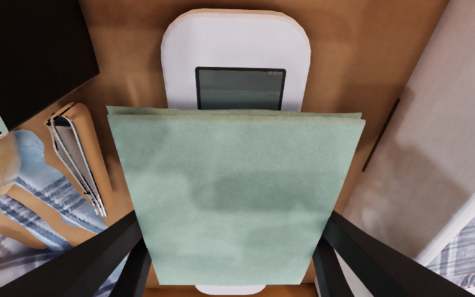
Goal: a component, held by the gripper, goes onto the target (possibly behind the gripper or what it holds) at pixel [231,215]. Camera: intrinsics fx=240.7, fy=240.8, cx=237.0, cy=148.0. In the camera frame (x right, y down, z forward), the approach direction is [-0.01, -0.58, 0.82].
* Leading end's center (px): (233, 214)
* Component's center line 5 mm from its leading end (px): (233, 224)
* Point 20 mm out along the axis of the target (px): (231, 261)
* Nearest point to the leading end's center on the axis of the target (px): (231, 218)
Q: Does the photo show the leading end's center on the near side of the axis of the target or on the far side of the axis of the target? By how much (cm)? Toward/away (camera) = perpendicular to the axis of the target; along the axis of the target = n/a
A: Near side, 0.28 cm
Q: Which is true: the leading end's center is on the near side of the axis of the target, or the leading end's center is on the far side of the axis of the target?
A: Near side
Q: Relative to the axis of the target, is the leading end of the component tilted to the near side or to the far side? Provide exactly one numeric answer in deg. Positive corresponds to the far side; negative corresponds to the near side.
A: -1
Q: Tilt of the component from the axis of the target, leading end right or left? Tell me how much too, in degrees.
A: 0°
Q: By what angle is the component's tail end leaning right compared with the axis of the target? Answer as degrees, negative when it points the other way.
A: 0
